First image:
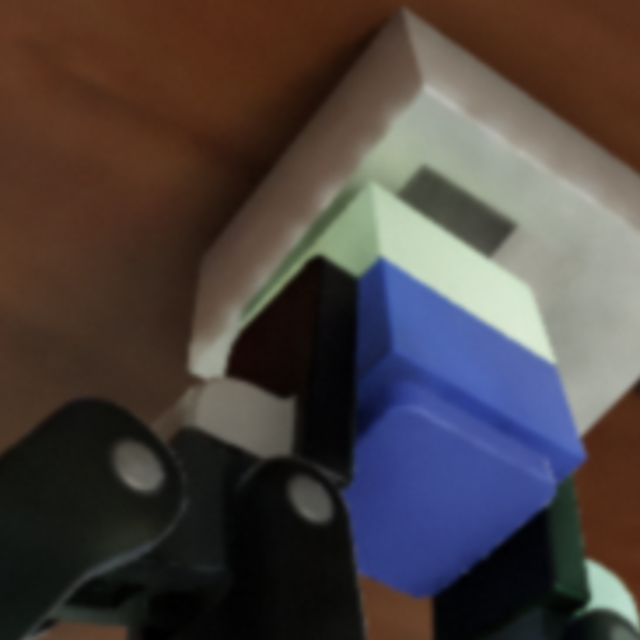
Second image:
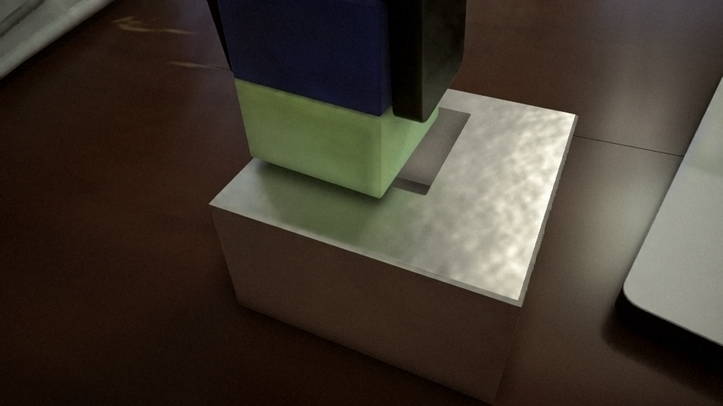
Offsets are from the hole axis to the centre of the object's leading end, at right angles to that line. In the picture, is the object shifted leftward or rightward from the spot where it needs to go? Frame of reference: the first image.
It's shifted leftward.

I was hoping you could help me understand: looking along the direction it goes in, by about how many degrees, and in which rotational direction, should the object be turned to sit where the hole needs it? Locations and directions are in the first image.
2° counterclockwise
